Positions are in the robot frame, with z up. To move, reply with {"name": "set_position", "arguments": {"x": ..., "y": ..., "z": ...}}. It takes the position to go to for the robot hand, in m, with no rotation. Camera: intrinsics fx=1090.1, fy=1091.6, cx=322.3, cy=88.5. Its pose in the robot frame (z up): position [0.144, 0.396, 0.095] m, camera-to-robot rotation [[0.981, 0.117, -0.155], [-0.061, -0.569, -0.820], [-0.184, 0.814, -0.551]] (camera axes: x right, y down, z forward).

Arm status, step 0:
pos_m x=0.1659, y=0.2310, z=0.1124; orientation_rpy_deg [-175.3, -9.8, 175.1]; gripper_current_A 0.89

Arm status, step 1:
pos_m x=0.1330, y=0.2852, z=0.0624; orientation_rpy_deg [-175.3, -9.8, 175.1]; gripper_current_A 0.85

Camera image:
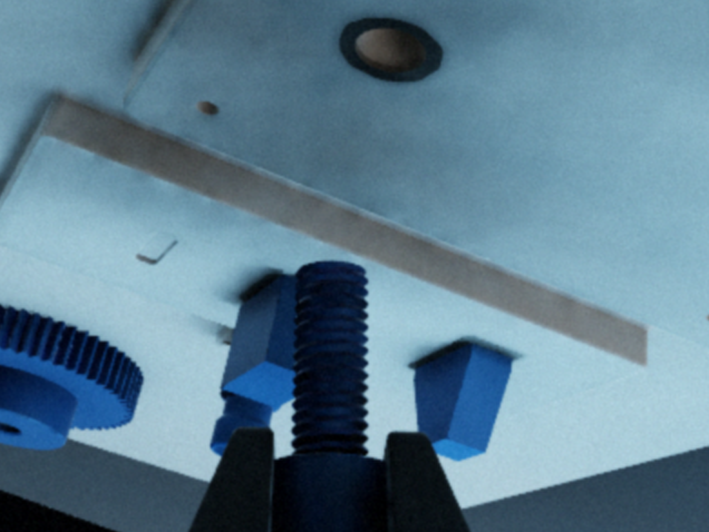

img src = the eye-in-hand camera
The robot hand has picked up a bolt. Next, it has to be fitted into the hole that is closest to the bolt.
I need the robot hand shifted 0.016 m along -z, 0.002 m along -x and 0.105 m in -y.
{"name": "set_position", "arguments": {"x": 0.1310, "y": 0.1802, "z": 0.0464}}
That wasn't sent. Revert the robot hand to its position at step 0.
{"name": "set_position", "arguments": {"x": 0.1659, "y": 0.2310, "z": 0.1124}}
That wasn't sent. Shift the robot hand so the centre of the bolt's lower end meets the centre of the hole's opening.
{"name": "set_position", "arguments": {"x": 0.1351, "y": 0.2871, "z": 0.0332}}
